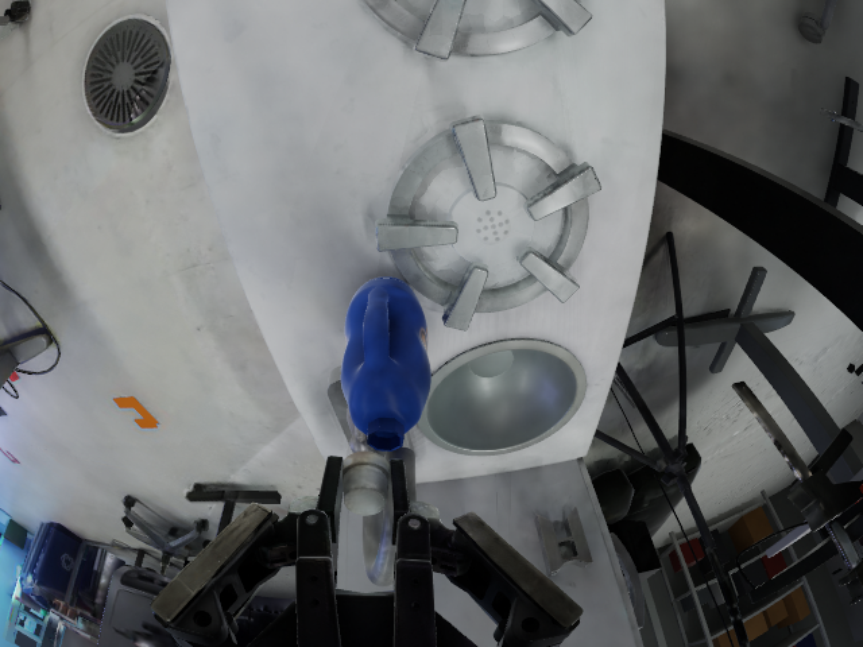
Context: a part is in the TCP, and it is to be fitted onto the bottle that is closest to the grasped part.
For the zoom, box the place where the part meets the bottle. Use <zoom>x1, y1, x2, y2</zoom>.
<zoom>290, 390, 440, 540</zoom>
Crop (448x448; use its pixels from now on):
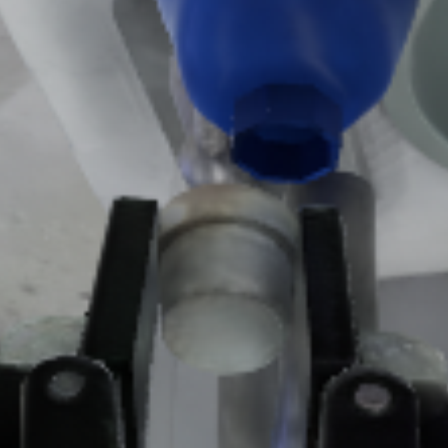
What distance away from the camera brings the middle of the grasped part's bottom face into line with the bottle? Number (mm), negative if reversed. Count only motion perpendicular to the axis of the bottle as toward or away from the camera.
-5
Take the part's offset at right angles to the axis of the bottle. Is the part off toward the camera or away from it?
away
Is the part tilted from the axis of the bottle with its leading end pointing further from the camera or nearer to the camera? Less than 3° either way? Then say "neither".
further
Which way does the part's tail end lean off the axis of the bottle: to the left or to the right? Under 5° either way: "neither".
neither
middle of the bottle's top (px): (286, 153)
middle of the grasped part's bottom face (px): (227, 238)
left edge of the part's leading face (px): (152, 234)
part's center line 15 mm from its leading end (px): (224, 297)
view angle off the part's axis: 39.3°
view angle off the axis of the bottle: 54.5°
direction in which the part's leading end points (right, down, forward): [-0.11, -0.30, 0.95]
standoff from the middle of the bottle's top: 15 mm
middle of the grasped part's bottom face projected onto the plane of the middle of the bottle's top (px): (230, 168)
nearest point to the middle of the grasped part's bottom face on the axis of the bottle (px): (285, 224)
